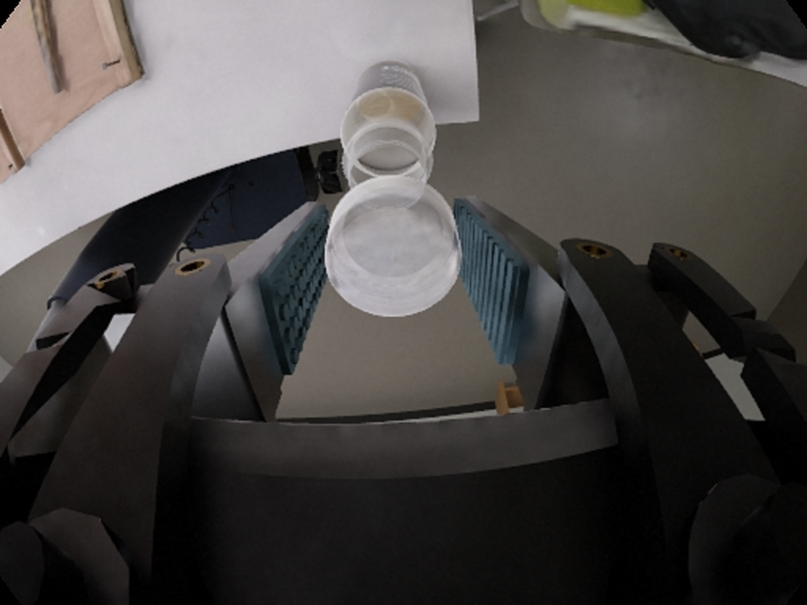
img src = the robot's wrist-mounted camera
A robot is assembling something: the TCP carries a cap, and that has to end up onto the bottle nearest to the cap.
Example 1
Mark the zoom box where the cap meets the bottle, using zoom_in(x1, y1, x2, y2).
zoom_in(280, 60, 520, 300)
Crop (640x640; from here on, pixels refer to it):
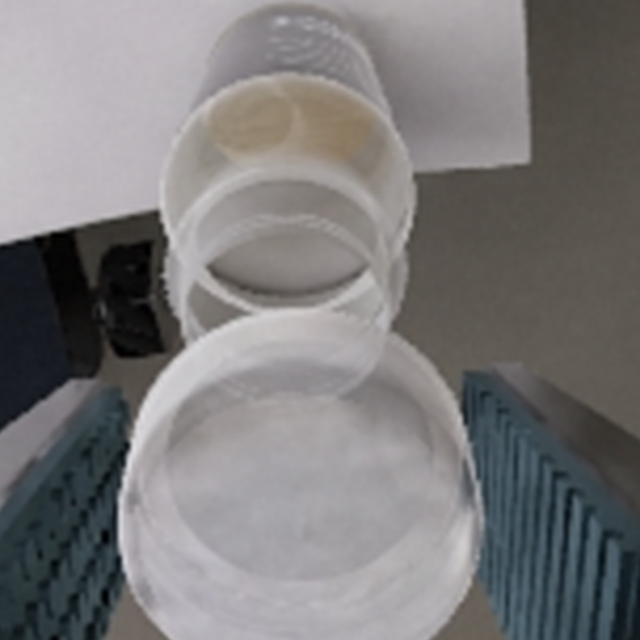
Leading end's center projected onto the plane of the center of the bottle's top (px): (296, 327)
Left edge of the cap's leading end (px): (133, 472)
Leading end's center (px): (299, 467)
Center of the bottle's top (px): (285, 318)
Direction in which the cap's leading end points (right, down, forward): [-0.03, -0.59, 0.80]
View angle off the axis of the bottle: 27.3 deg
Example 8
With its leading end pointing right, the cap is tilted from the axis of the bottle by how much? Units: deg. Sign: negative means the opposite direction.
0.8
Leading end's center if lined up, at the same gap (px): (286, 457)
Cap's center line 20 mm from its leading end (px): (300, 546)
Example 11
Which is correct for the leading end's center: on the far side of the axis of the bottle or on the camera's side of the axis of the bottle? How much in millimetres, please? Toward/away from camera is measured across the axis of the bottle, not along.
Far side, 2 mm
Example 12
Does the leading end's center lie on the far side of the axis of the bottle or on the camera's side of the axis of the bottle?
Far side
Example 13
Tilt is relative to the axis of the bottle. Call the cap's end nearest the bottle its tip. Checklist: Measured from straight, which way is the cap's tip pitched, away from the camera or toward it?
The tip is pitched 12.0° away from the camera.
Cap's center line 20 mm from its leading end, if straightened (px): (303, 577)
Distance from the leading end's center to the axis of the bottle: 2 mm
